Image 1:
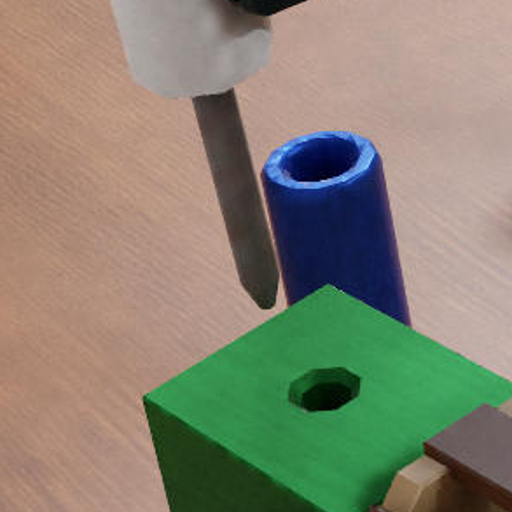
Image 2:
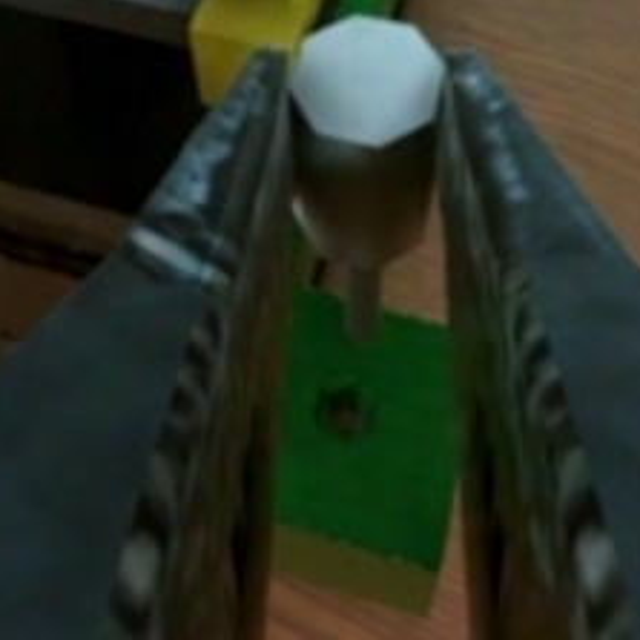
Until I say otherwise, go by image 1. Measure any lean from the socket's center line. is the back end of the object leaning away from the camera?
no

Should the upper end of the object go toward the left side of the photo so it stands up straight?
No

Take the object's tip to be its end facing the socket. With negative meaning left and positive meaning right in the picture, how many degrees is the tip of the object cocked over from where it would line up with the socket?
2°

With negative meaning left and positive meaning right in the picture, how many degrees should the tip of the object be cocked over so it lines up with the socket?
-2°

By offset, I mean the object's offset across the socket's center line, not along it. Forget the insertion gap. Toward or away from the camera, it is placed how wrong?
Too much toward the camera

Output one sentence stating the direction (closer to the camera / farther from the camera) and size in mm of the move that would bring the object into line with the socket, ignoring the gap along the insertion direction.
Move it 1.3 mm farther from the camera.

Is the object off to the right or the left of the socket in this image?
The left

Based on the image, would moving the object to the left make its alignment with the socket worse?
Yes

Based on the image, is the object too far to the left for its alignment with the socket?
Yes
